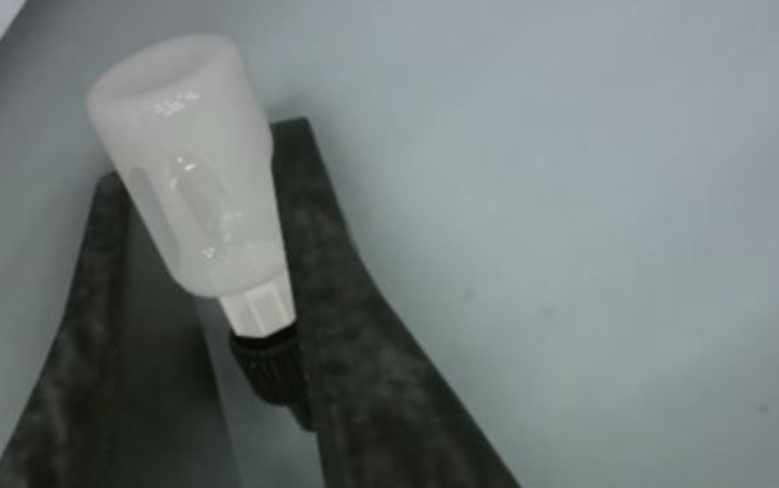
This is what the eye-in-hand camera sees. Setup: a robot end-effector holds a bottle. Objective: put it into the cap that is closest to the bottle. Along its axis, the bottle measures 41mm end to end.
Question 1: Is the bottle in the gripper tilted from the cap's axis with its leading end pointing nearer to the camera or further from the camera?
Further
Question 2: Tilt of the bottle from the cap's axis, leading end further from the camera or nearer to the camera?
Further
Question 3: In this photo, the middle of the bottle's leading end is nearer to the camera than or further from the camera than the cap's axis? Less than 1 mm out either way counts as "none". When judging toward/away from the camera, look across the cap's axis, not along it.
Nearer
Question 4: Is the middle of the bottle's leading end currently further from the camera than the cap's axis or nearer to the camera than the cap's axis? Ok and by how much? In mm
6.3 mm nearer
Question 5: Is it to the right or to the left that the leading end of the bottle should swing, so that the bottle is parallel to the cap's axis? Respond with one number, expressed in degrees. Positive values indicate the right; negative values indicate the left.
1
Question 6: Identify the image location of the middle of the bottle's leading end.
(266, 310)
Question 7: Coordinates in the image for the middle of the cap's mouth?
(271, 322)
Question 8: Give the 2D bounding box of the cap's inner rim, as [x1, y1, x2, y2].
[233, 295, 311, 350]
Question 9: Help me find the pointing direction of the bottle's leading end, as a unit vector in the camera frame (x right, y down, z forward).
[0.29, 0.75, 0.59]
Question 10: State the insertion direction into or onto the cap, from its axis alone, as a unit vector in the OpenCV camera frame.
[0.32, 0.77, 0.56]
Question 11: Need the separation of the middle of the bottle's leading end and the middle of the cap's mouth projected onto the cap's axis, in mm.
6.6
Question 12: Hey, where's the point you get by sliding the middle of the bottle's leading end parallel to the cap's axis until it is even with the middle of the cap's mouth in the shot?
(281, 342)
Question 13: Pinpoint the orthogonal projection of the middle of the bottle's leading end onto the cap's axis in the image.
(257, 291)
